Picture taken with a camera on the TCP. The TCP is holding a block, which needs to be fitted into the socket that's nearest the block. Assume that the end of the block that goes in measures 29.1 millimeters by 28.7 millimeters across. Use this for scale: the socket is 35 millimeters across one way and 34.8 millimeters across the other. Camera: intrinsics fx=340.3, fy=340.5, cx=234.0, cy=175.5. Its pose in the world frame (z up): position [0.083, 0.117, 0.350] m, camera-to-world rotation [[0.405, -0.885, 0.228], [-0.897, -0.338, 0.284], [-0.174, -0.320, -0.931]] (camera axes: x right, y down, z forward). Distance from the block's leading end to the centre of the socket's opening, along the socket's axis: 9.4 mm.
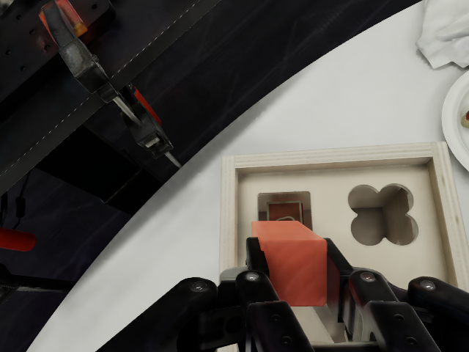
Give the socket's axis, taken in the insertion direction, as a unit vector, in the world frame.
[0.00, 0.00, -1.00]
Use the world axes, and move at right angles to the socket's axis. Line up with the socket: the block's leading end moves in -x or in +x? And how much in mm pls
19 mm +x
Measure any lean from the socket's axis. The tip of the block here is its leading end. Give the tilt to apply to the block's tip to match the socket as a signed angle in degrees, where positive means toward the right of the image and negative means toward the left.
+10°
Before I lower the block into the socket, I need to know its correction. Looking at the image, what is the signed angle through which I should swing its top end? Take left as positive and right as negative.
10°
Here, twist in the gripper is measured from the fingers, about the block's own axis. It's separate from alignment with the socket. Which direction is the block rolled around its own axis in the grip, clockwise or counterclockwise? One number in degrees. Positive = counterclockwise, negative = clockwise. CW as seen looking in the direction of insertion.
+1
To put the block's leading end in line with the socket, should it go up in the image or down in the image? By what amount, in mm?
18 mm up
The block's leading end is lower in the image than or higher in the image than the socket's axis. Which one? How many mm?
18 mm lower
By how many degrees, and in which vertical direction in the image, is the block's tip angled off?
19° up
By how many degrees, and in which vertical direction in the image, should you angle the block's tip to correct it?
19° down
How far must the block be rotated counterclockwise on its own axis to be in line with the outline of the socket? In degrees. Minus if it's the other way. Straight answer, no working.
0
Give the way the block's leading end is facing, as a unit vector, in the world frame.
[0.23, 0.30, -0.93]
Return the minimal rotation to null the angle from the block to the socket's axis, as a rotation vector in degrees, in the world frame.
[-18, 13, 0]
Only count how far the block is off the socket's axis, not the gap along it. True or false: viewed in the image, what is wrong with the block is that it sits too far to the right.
False
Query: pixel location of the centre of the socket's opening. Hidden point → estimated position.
(284, 218)
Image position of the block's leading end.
(275, 244)
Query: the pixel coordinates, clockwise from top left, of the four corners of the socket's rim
(257, 193), (310, 191), (313, 245), (258, 246)
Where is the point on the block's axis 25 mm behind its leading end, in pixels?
(281, 254)
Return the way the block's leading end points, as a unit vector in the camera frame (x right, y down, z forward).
[-0.02, -0.01, 1.00]
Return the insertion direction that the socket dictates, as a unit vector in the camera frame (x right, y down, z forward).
[0.17, 0.32, 0.93]
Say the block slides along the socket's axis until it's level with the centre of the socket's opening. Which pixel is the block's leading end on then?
(276, 246)
